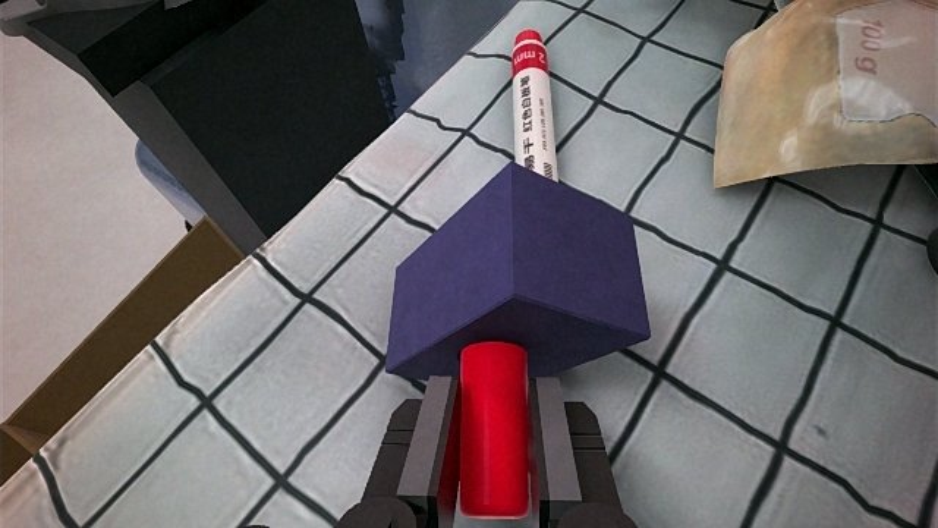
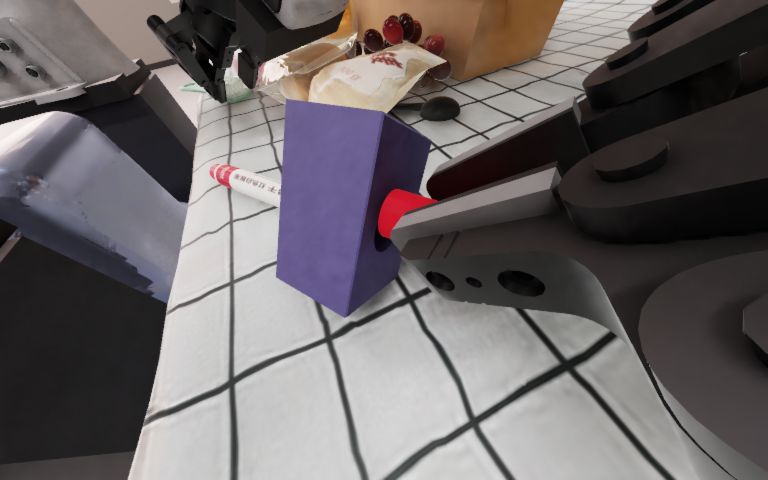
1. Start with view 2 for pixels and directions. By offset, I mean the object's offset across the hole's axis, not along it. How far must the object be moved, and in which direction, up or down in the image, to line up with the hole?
4.7 mm down

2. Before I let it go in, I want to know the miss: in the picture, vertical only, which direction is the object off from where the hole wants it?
Up

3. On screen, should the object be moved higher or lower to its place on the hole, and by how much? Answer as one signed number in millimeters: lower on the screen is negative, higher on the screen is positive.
-4.7 mm

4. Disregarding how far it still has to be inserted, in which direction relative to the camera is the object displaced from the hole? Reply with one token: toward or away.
toward
